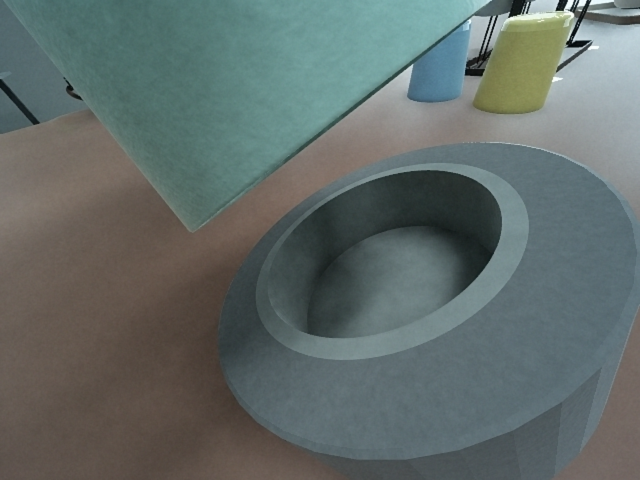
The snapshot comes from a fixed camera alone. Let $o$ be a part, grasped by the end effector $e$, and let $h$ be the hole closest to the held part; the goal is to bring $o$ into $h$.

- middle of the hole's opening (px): (362, 233)
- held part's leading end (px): (318, 136)
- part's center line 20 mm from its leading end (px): (265, 56)
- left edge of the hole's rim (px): (267, 278)
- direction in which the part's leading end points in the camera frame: [0.58, 0.75, 0.31]
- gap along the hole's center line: 34 mm
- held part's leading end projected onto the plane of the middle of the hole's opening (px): (368, 238)
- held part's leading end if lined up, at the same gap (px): (314, 135)
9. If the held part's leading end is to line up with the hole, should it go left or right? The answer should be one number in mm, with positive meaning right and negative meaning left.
-1
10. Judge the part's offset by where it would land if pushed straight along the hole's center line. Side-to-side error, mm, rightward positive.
1 mm
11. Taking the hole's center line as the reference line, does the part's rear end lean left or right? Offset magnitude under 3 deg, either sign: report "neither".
left
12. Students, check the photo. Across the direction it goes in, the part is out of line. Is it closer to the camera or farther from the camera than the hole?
Closer
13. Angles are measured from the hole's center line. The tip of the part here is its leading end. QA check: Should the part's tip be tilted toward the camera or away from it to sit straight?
The tip should be tilted 11° away from the camera.
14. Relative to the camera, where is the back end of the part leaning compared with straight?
Away from the camera
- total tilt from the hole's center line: 13 deg
